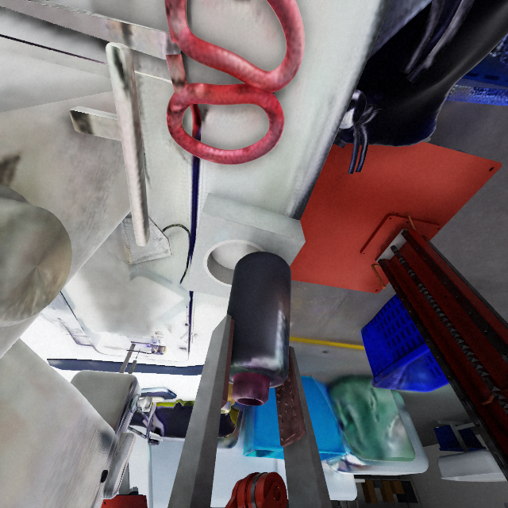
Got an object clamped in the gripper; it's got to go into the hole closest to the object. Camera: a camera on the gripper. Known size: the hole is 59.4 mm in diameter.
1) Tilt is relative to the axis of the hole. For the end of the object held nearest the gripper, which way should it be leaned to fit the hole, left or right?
right
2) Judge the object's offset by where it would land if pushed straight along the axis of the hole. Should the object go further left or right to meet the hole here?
left
